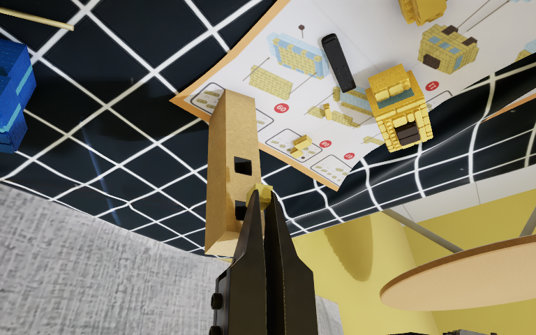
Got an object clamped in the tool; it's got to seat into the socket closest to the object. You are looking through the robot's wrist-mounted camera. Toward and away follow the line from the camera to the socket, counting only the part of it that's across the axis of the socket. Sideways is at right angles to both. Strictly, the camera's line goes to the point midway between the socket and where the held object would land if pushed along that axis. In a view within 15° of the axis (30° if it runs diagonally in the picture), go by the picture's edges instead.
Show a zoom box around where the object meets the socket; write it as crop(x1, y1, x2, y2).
crop(220, 150, 320, 250)
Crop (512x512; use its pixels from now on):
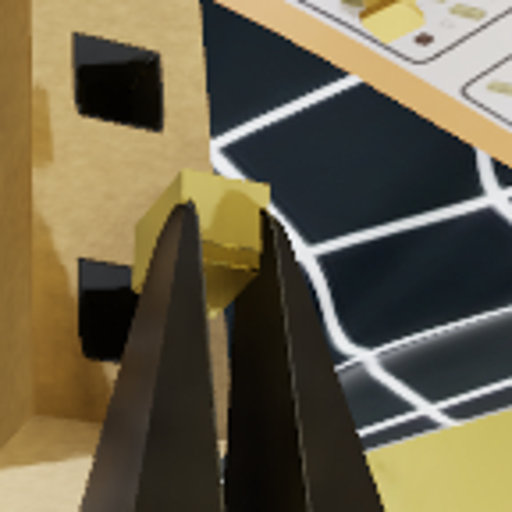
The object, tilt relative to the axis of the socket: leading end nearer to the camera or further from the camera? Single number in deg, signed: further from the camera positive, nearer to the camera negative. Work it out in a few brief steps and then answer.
If it were straight, the object would be seen about 39° from end-on
It's seen about 32° from end-on
Its rear end leans 39 - 32 = 7° nearer to the camera, so its leading end points further from the camera
So: 7
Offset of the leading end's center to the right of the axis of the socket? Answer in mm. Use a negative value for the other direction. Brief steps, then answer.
Leading end at (174, 273), socket at (128, 314)
Gap along the axis ≈ 8.5 mm
Pushed straight in, it lands at (134, 316)
Its miss has a component of 5.4 px to the right
Scale that way ≈ 11.06 px/mm
Offset = 5.4 / 11.06 = 0.5 mm
So: 0.5
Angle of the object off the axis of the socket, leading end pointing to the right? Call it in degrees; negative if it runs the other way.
0
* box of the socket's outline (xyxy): [81, 261, 176, 368]
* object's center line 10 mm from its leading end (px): (218, 226)
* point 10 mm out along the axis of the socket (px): (176, 263)
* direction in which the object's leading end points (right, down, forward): [-0.40, 0.47, 0.79]
